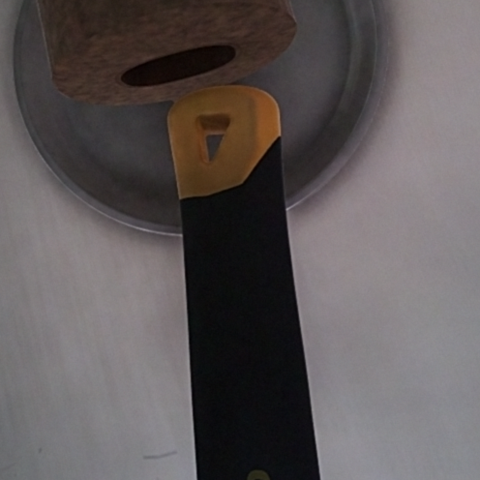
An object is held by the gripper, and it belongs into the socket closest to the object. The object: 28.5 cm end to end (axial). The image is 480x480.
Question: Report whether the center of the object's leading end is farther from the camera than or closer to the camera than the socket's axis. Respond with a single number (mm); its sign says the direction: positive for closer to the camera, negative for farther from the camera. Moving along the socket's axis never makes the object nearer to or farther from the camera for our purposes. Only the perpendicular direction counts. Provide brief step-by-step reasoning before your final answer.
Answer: Leading end at [220, 94], socket at [179, 67]
Gap along the axis ≈ 13.8 mm
Pushed straight in, it lands at [211, 56]
Its miss has a component of 3.4 px closer to the camera
Scale that way ≈ 0.97 px/mm
Offset = 3.4 / 0.97 = 3.5 mm
=> 3.5
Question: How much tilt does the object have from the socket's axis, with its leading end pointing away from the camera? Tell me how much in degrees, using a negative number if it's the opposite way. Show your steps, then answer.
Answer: If it were straight, the object would be seen about 76° from end-on
It's seen about 68° from end-on
Its rear end leans 76 - 68 = 8° closer to the camera, so its leading end points farther from the camera
=> 8
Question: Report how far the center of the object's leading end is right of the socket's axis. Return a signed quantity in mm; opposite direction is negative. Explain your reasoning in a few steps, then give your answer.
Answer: Leading end at [220, 94], socket at [179, 67]
Gap along the axis ≈ 13.8 mm
Pushed straight in, it lands at [211, 56]
Its miss has a component of 33.8 px right
Scale that way ≈ 2.89 px/mm
Offset = 33.8 / 2.89 = 11.7 mm
=> 11.7
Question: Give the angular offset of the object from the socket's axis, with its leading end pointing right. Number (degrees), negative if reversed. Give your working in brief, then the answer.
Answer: Leading end at [220, 94]
50 mm back along its center line: [233, 247]
If it were straight, that would be at [258, 242]
The difference has a component of 25.6 px left
At about 3.2 px/mm, that's 25.6 / 3.2 = 8.0 mm
Its rear end leans asin(8.0 / 50) = 9° that way, so its leading end points right
=> 9
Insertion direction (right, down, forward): [-0.24, -0.96, 0.13]
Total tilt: 12°
